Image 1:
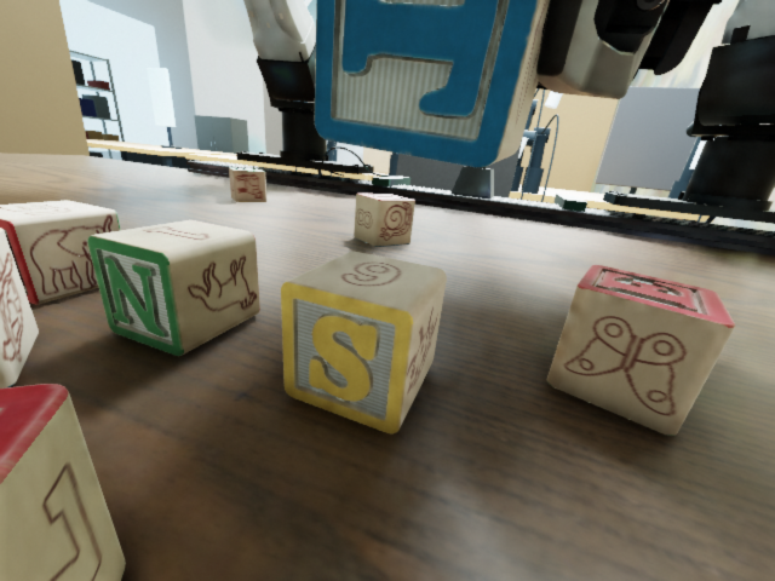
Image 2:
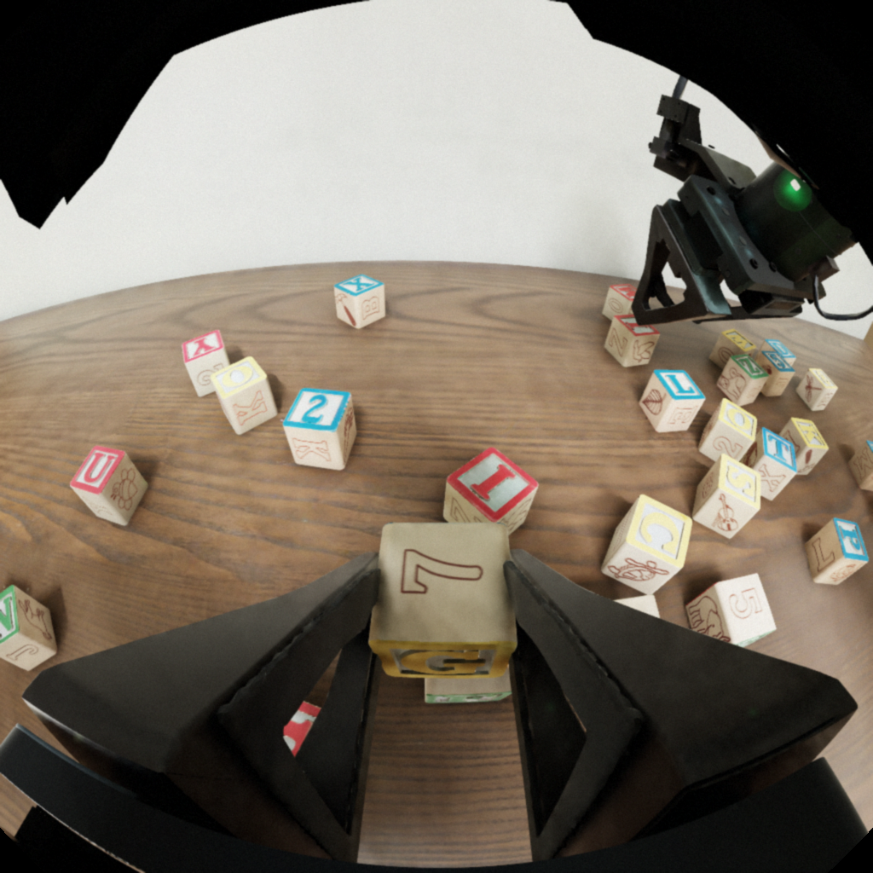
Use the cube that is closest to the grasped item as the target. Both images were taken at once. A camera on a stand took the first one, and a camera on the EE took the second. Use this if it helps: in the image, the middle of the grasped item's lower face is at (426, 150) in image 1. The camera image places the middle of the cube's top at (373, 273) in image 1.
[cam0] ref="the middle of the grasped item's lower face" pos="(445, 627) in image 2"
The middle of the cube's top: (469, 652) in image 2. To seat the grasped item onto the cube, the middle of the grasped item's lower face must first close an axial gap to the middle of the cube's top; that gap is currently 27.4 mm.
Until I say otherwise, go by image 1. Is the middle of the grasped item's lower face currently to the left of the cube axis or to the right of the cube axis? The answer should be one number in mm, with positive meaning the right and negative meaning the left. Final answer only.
8.7
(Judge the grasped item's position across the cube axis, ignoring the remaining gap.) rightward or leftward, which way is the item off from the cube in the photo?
rightward
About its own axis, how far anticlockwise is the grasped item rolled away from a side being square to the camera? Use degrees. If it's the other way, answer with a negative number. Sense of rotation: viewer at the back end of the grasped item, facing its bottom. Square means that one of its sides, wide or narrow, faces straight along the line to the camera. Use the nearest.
-17.9
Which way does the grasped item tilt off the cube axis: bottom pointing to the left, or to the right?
Left
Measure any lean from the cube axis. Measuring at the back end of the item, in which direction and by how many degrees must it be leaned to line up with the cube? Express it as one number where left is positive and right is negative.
+2.4°
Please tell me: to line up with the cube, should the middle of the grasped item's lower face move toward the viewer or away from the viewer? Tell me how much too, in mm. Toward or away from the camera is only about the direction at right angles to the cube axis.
Away, 4.6 mm
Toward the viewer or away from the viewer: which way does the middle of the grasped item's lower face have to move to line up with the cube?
Away
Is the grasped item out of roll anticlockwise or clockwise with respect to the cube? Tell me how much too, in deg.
Clockwise, 2.4°
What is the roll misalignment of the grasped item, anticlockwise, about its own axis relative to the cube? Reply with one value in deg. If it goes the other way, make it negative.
-2.4
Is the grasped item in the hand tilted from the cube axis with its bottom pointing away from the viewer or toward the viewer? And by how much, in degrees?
Away, 5.8°
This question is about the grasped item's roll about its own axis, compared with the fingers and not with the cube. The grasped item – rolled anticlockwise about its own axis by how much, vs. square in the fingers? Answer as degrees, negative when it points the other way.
-1.2
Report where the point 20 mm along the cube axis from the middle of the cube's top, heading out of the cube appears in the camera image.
(379, 184)
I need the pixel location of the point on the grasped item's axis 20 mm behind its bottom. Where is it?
(448, 17)
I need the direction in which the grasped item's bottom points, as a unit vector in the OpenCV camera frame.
[-0.12, 0.88, 0.47]
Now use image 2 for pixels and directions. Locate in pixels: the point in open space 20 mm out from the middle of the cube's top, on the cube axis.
(477, 637)
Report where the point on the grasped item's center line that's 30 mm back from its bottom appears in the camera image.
(443, 578)
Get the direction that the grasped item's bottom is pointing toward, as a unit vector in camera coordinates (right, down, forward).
[0.04, 0.74, 0.67]
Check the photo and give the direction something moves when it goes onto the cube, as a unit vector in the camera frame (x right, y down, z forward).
[-0.04, 0.68, 0.73]
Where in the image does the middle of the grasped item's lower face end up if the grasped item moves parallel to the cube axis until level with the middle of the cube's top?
(441, 648)
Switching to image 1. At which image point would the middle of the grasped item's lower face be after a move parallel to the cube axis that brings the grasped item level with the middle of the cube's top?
(410, 284)
